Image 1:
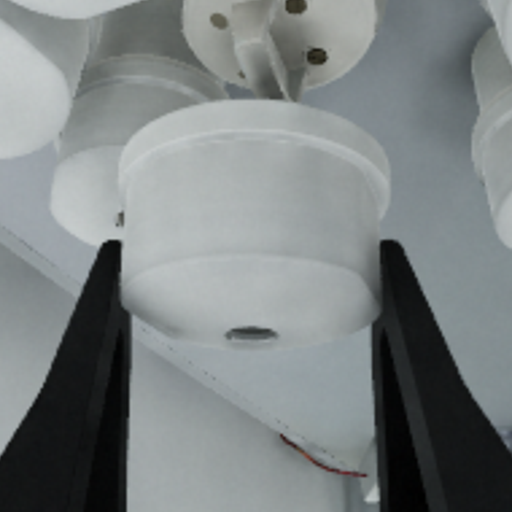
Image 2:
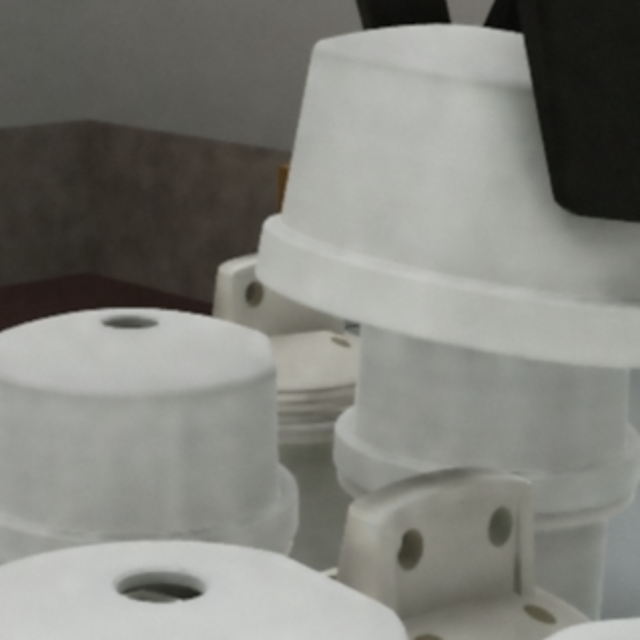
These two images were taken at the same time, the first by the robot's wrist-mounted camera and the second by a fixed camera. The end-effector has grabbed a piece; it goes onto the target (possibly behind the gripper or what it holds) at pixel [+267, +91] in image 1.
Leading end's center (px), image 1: (254, 176)
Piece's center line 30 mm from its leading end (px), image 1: (251, 328)
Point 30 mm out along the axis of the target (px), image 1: (264, 211)
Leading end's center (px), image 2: (475, 310)
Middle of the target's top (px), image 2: (443, 477)
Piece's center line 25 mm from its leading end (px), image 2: (516, 90)
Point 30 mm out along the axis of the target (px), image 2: (454, 223)
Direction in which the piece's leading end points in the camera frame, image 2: [-0.15, 0.97, 0.18]
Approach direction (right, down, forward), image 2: [-0.01, 0.98, 0.22]
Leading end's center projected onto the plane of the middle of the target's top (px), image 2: (468, 482)
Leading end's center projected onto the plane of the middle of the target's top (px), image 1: (257, 99)
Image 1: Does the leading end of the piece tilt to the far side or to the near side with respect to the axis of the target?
Near side
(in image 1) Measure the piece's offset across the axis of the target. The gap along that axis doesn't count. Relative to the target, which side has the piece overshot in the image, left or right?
Left
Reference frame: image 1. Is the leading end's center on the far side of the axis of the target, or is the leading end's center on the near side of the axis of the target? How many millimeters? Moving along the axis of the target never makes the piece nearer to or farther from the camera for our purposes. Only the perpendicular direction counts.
Far side, 2.2 mm
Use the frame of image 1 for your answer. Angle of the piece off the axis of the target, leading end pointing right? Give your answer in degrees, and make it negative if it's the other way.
-1
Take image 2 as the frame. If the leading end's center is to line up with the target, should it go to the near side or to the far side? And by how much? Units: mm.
Far side, 1.1 mm
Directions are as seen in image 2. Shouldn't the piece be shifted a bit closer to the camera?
No
